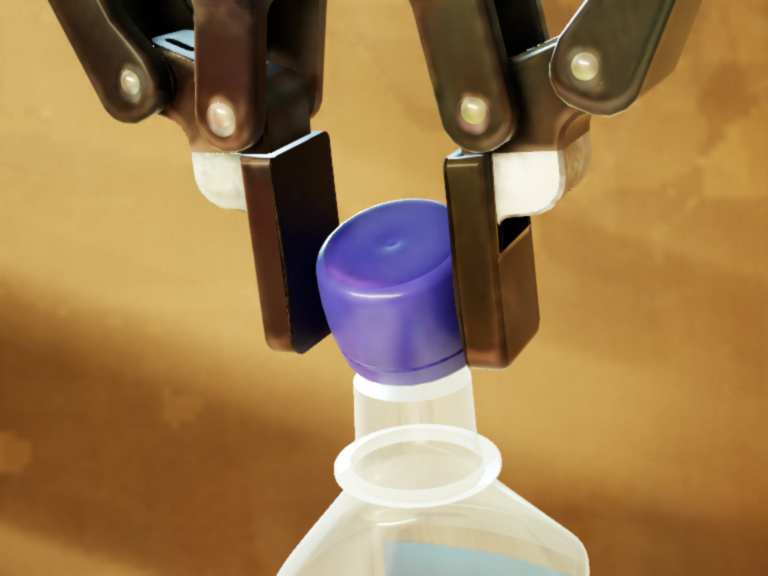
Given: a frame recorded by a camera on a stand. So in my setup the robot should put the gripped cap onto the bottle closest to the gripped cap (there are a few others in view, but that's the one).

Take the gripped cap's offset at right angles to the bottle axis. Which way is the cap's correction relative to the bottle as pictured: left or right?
Left
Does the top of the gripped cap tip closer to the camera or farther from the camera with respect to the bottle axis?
closer
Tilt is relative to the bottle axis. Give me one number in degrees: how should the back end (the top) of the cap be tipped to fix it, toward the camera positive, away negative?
-20°
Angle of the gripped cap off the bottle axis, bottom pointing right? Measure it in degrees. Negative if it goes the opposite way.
10
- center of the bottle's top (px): [412, 376]
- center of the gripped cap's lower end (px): [419, 332]
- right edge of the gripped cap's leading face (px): [497, 316]
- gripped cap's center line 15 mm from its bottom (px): [400, 272]
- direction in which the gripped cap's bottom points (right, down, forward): [0.24, 0.75, 0.61]
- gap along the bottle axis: 9.3 mm
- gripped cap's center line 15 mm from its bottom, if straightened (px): [414, 257]
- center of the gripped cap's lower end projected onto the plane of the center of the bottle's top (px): [422, 377]
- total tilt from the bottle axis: 22 degrees
